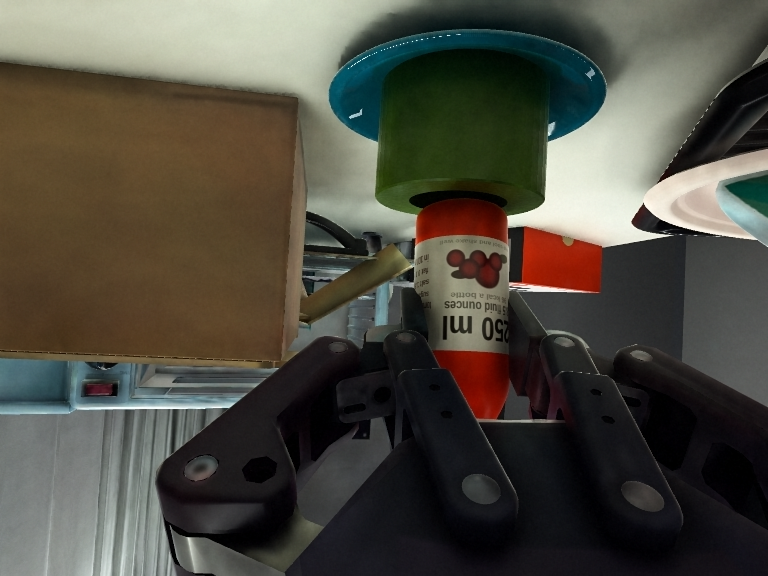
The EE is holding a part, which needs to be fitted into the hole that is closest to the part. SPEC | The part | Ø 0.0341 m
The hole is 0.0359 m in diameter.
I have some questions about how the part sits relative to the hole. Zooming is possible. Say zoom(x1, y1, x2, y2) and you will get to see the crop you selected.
zoom(300, 150, 600, 450)
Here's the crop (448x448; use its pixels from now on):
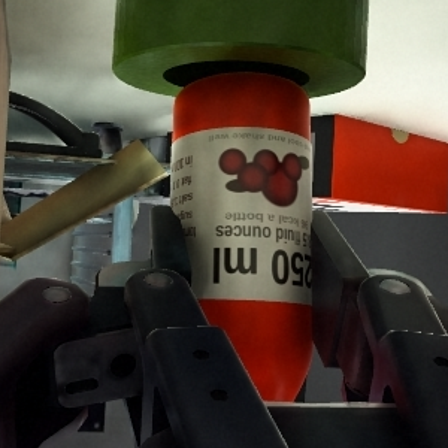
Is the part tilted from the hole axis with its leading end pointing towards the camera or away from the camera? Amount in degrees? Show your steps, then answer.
If it were straight, the part would be seen about 78° from end-on
It's seen about 69° from end-on
Its rear end leans 78 - 69 = 9° towards the camera, so its leading end points away from the camera
Final answer: 9 degrees away
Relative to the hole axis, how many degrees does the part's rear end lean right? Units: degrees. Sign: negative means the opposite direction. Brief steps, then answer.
Leading end at (240, 93)
50 mm back along its center line: (239, 292)
If it were straight, that would be at (230, 292)
The difference has a component of 8.3 px right
At about 4.16 px/mm, that's 8.3 / 4.16 = 2.0 mm
Its rear end leans asin(2.0 / 50) = 2° that way, so its leading end points left
Final answer: 2
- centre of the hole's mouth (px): (235, 78)
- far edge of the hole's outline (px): (234, 93)
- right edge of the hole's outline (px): (309, 80)
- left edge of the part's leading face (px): (177, 94)
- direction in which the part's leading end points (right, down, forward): [0.04, -0.98, 0.20]
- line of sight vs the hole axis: 77 degrees
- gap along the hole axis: 2.9 mm
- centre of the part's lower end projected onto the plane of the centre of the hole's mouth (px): (241, 81)
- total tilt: 10 degrees
